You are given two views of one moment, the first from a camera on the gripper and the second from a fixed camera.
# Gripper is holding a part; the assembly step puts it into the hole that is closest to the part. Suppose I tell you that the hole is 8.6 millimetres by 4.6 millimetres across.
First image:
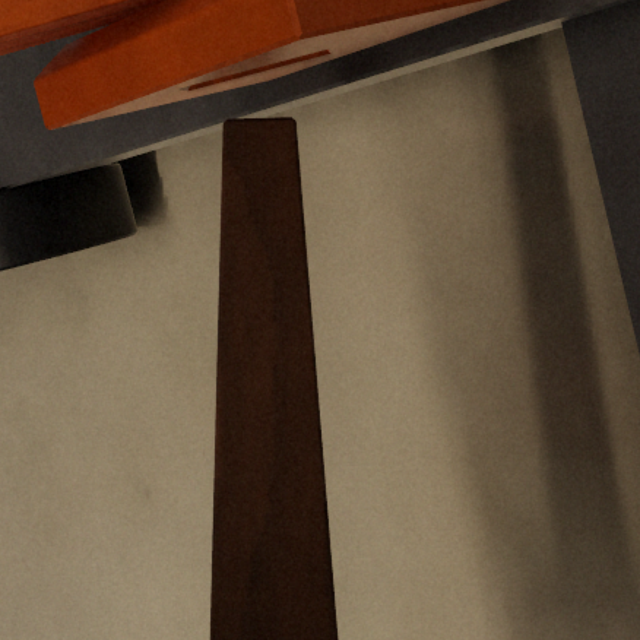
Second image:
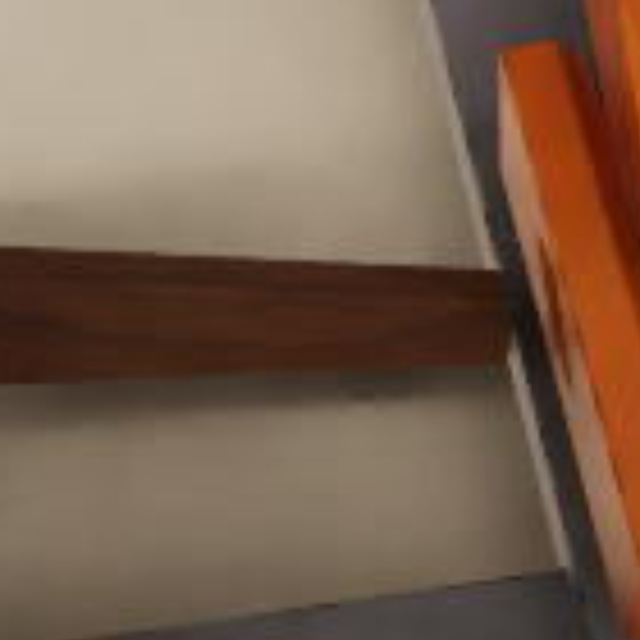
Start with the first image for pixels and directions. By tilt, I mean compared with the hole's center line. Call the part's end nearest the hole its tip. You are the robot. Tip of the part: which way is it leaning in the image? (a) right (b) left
a
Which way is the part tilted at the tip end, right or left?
Right
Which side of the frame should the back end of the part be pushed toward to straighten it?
Right
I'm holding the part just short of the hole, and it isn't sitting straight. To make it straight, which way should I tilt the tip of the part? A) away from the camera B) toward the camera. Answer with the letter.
B
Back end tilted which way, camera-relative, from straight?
Toward the camera.
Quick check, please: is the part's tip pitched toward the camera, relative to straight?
No
